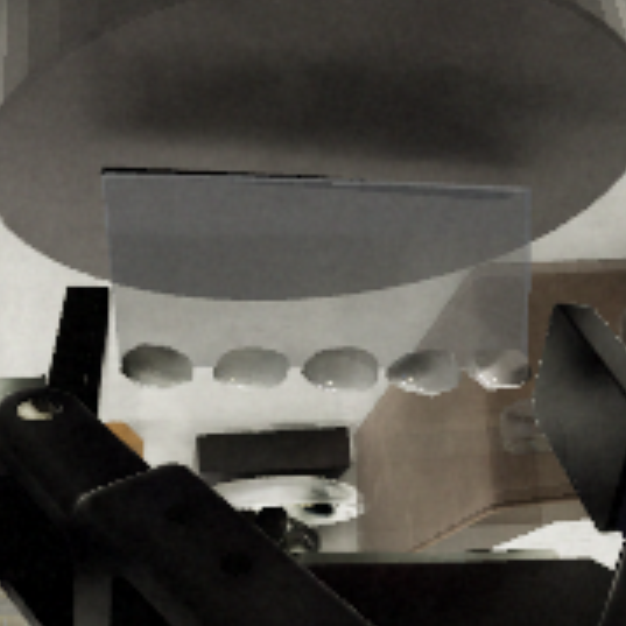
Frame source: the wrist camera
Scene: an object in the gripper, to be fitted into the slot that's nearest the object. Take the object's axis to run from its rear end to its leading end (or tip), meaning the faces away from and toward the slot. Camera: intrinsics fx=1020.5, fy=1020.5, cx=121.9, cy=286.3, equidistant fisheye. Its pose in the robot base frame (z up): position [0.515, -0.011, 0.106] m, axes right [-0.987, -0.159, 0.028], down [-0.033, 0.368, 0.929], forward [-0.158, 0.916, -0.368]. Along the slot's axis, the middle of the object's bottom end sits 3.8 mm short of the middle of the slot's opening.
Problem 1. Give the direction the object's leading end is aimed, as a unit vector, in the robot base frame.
[0.02, -0.14, -0.99]
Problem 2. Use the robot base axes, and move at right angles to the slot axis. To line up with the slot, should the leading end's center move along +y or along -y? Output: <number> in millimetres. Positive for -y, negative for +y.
-8.3
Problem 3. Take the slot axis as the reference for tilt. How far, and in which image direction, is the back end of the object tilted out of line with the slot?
2° to the left
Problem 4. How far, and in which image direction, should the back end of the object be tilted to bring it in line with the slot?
2° to the right
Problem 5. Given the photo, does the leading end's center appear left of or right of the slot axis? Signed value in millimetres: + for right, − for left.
+1.7
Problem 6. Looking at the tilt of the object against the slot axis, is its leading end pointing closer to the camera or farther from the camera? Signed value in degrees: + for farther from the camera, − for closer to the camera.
-8
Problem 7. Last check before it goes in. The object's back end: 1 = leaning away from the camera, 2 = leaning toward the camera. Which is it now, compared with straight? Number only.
1
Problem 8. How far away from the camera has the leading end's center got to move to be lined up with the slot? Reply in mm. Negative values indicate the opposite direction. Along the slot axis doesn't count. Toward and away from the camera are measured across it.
+8.3
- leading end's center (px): [331, 179]
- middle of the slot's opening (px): [321, 182]
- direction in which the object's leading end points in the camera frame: [-0.02, -0.97, 0.23]
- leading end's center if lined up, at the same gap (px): [323, 202]
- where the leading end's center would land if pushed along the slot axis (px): [328, 159]
